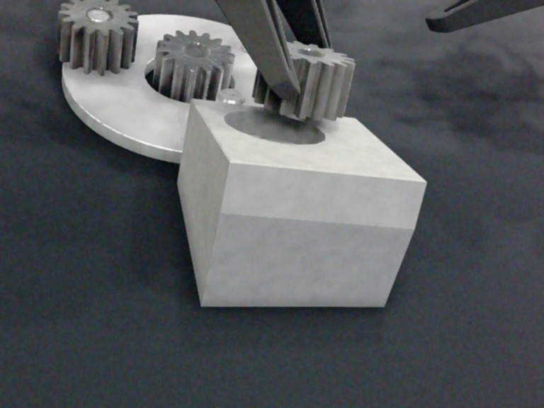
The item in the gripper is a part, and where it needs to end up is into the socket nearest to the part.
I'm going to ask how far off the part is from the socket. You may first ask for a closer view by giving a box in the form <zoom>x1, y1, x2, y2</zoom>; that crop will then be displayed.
<zoom>200, 0, 430, 230</zoom>
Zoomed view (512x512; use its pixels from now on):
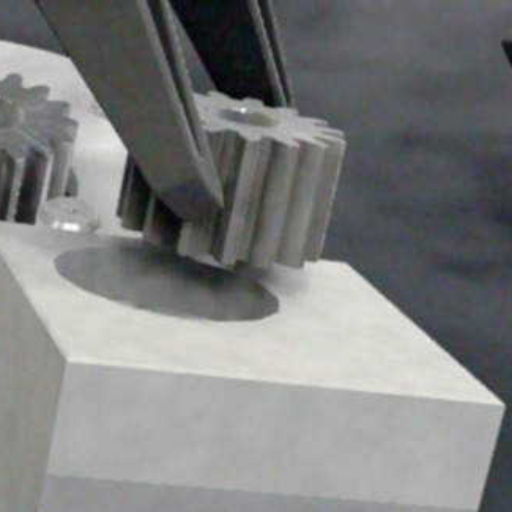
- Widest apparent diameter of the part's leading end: 207 px
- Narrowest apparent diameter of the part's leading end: 51 px
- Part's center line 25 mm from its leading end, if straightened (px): [242, 115]
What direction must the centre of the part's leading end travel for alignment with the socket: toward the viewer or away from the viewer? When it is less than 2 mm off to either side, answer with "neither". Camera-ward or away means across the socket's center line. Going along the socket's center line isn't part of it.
Toward
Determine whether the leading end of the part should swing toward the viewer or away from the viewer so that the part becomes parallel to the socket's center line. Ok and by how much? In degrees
Toward, 1°
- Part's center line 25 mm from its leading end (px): [242, 116]
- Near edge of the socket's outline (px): [159, 314]
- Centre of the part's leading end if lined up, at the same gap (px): [174, 246]
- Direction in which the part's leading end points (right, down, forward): [-0.19, 0.92, 0.35]
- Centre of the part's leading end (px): [217, 236]
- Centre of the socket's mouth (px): [167, 283]
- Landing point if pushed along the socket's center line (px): [210, 272]
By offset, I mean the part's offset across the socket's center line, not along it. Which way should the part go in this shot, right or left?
It should go left.
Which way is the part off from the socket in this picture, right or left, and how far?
Right, 8.0 mm
